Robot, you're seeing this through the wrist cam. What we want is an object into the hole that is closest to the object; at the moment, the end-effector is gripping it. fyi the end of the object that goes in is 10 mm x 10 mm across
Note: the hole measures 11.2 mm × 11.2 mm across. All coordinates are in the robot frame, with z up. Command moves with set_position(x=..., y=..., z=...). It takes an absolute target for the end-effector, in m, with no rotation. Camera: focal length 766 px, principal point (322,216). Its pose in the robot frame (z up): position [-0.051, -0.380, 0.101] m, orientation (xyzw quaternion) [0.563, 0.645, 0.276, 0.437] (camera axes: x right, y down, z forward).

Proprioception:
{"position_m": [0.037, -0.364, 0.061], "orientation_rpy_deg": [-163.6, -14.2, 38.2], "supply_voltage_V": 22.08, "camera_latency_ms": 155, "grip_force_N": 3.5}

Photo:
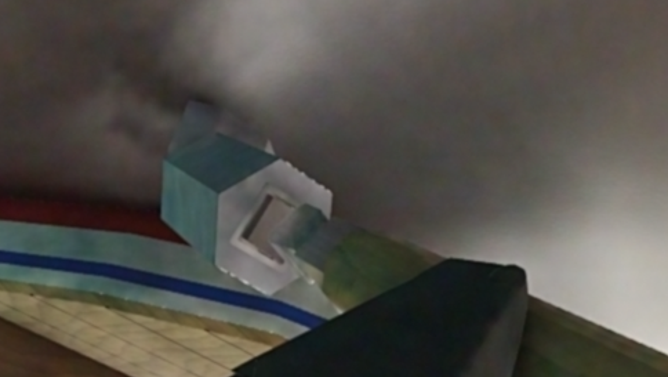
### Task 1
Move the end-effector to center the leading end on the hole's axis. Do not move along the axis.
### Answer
set_position(x=0.036, y=-0.366, z=0.062)
